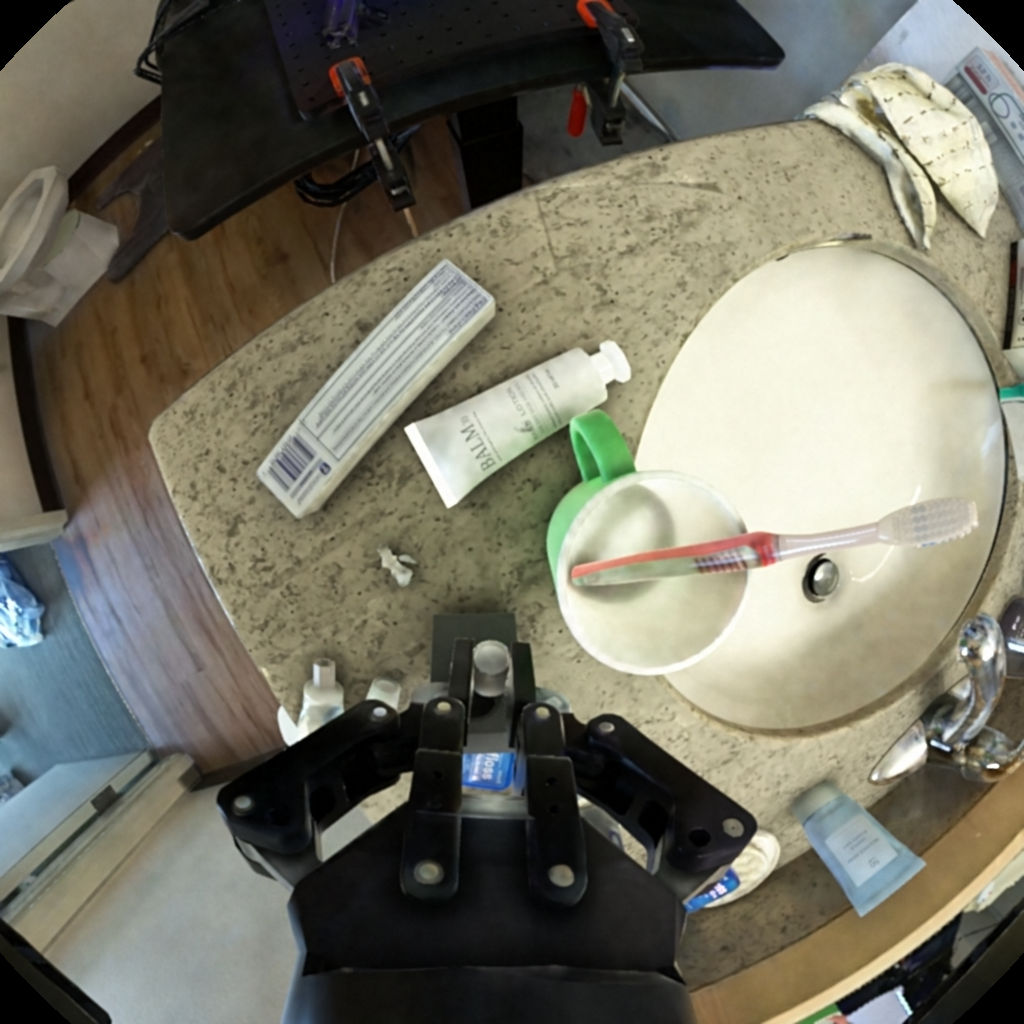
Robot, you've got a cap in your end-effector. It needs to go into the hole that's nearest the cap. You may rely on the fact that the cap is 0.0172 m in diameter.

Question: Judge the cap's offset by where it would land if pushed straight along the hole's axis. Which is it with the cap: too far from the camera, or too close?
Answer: Too close to the camera, 1.4 mm.
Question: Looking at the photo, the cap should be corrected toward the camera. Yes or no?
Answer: No
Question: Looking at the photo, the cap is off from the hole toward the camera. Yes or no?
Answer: Yes
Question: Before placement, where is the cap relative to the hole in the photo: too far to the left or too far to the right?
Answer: It's too far to the right.
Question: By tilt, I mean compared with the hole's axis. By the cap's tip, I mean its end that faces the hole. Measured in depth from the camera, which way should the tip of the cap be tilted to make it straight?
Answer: Toward the camera
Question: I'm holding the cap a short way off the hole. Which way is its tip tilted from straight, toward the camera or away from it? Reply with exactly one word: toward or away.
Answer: away
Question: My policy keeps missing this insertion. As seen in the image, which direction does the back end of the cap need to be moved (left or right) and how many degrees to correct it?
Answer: Left, 3 degrees
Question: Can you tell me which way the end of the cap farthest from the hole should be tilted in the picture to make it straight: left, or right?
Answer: Left
